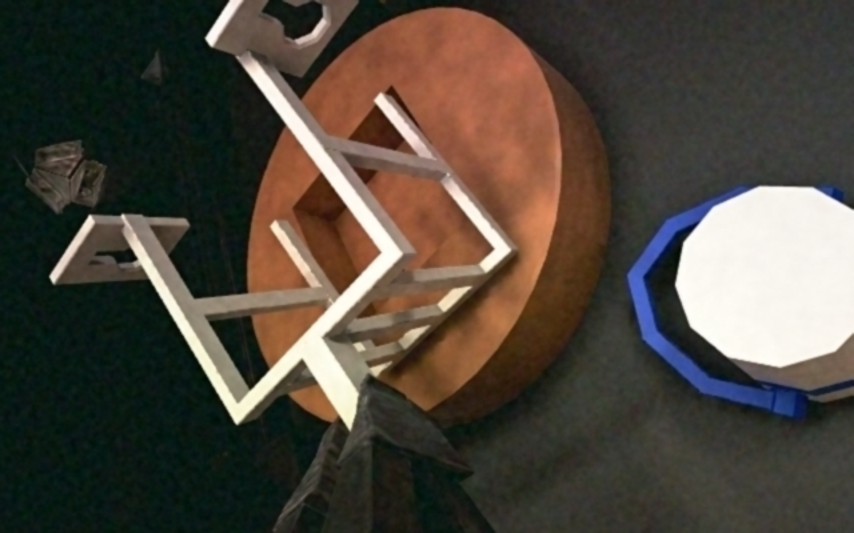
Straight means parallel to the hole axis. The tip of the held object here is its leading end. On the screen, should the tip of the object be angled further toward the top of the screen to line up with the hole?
No
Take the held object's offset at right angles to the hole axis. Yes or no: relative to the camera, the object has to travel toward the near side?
No
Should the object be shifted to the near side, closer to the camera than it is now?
No
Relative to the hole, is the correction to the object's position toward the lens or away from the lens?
Away from the lens
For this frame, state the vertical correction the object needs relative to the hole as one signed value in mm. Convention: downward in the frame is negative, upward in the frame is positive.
+7.8 mm
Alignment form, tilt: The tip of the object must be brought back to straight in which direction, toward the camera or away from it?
The tip must be brought back 16.1° toward the camera.
